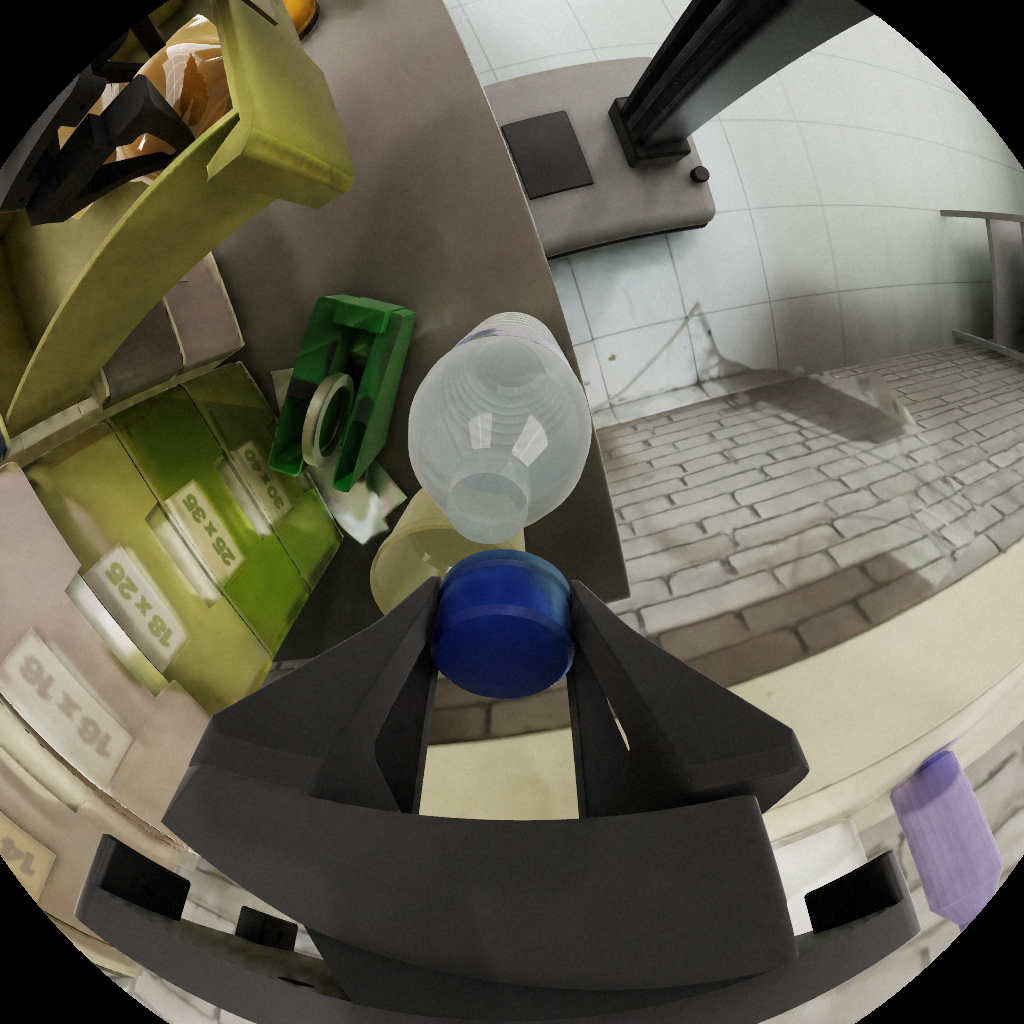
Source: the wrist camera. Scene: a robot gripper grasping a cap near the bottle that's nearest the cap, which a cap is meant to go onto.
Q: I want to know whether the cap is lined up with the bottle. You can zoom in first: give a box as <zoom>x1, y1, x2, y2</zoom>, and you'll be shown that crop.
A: <zoom>300, 400, 650, 750</zoom>
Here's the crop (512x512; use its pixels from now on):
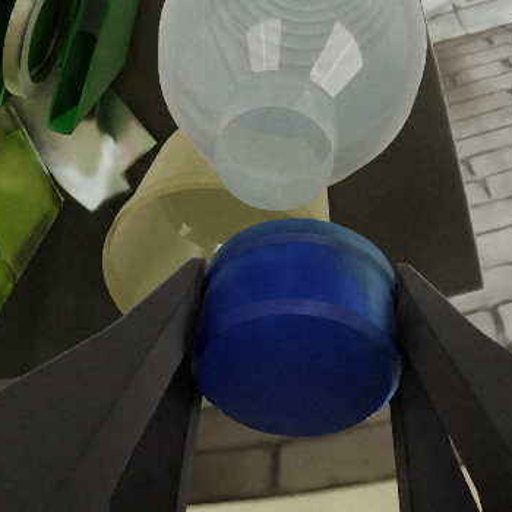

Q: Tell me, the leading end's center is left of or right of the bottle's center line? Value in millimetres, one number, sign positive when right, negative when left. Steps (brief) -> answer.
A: Leading end at (299, 297), bottle at (273, 161)
Gap along the axis ≈ 32.5 mm
Pushed straight on, it lands at (305, 198)
Its miss has a component of 35.6 px right
Scale that way ≈ 4.56 px/mm
Offset = 35.6 / 4.56 = 7.8 mm
So: 7.8

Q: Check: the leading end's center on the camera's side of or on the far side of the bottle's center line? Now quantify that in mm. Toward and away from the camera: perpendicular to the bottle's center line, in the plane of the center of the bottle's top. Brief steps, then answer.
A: Leading end at (299, 297), bottle at (273, 161)
Gap along the axis ≈ 32.5 mm
Pushed straight on, it lands at (305, 198)
Its miss has a component of 34.2 px away from the camera
Scale that way ≈ 3.87 px/mm
Offset = 34.2 / 3.87 = 8.8 mm
So: Far side, 8.8 mm

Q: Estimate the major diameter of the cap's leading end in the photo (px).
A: 195 px

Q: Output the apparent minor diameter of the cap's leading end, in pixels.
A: 144 px

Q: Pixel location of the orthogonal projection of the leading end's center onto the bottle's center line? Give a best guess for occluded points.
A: (259, 255)

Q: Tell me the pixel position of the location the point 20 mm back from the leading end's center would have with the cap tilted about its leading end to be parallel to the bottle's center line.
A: (294, 382)
